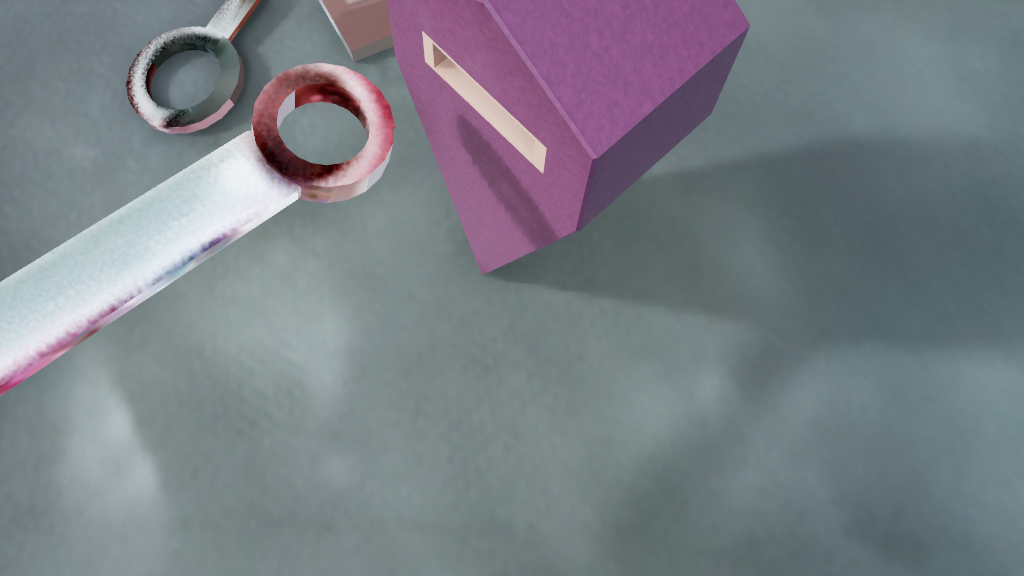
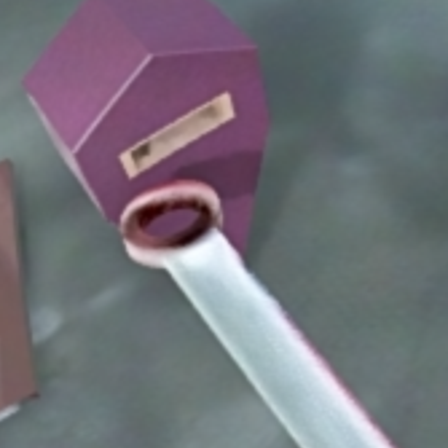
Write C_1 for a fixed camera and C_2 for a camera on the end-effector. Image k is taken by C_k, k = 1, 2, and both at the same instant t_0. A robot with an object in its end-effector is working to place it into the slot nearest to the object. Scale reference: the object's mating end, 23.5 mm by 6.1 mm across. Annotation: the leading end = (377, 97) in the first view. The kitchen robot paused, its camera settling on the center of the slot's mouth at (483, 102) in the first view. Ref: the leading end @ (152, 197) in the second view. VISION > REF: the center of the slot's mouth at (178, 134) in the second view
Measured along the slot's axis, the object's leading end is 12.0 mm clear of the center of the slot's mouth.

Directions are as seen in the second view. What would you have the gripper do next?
Tilt the object's rear end 9° away from the viewer, pivoting on its leading end. Twist it 7° anticlockwise, as seen from its rear end. Move the object 14.2 mm to the right. Then slide it straight in.
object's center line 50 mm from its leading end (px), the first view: (126, 259)
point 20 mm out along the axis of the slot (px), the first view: (395, 174)
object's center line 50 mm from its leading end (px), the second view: (247, 318)
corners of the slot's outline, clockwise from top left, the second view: (129, 152), (219, 98), (225, 119), (137, 171)
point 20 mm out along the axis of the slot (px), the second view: (216, 180)
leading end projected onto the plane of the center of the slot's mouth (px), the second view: (131, 170)
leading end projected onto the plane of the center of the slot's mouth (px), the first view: (428, 57)
